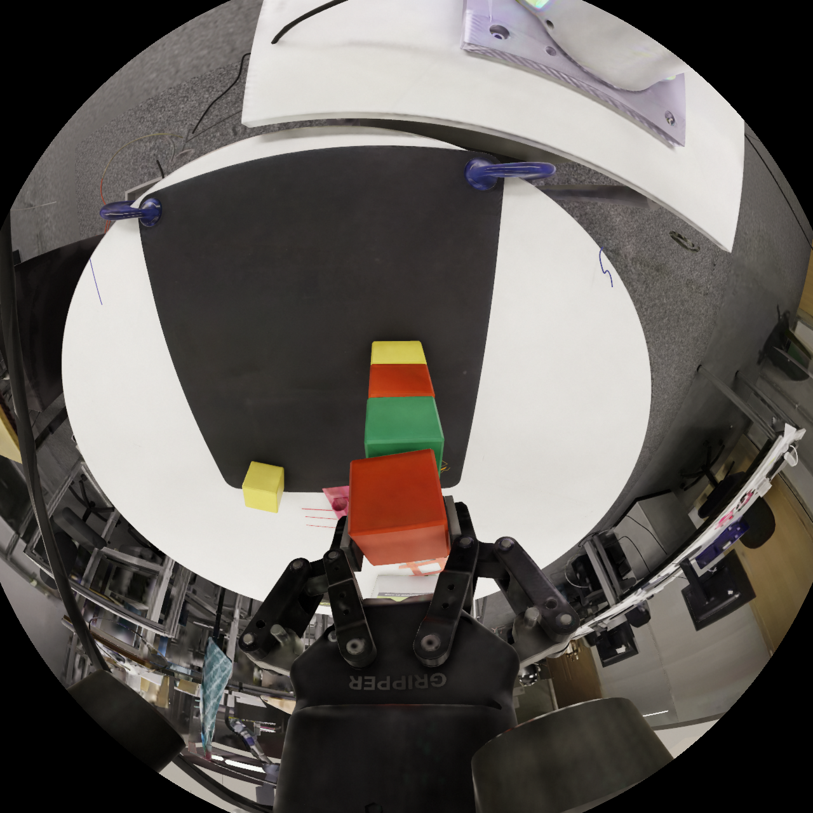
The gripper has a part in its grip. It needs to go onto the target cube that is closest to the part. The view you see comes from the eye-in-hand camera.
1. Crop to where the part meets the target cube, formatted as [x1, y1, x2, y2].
[290, 390, 480, 580]
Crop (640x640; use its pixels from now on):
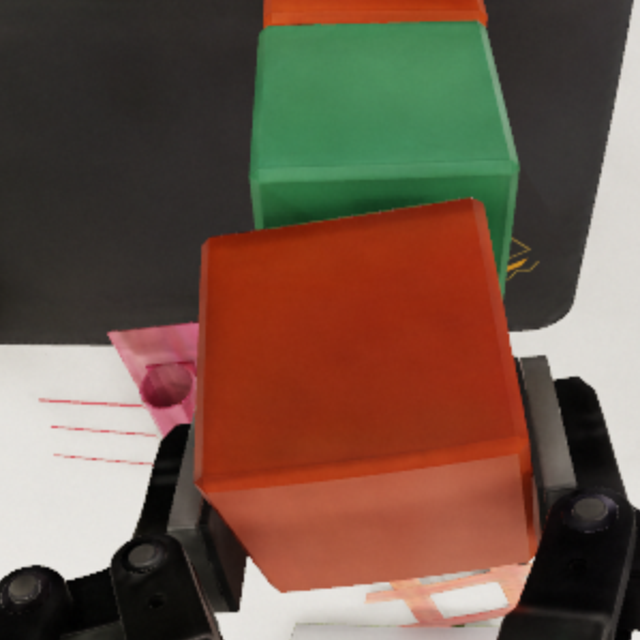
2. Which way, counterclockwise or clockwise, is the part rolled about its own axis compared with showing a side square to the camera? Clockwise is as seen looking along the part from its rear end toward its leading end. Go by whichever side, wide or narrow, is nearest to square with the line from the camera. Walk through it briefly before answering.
Across its leading end, its midline runs from (238, 310) to (490, 273)
Square to the camera, that would run from (234, 301) to (490, 283)
So it's rolled about 7° counterclockwise
=> Counterclockwise
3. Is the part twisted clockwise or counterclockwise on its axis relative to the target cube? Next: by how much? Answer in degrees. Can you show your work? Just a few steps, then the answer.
Across its leading end, its midline runs from (238, 310) to (490, 273)
Matched to the target cube, that would run from (234, 298) to (490, 285)
So it's rolled about 10° counterclockwise
=> Counterclockwise, 10°
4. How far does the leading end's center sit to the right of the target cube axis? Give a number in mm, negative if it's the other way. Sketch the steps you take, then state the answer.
Leading end at (362, 293), target cube at (385, 265)
Gap along the axis ≈ 7.3 mm
Pushed straight on, it lands at (361, 265)
Its miss has a component of 24.9 px left
Scale that way ≈ 5.11 px/mm
Offset = 24.9 / 5.11 = 4.9 mm
=> -4.9
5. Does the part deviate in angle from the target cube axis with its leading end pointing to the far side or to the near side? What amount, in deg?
Near side, 5°
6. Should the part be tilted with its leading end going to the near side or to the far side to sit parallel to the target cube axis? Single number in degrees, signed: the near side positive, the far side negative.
-5
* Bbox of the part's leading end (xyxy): [201, 189, 499, 375]
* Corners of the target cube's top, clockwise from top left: (252, 179), (518, 169), (497, 334), (271, 345)
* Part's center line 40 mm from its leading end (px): (377, 482)
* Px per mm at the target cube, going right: 5.1
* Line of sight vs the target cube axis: 48°
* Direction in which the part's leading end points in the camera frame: [-0.08, -0.65, 0.75]
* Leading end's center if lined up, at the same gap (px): (388, 293)
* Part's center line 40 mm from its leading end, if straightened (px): (375, 473)
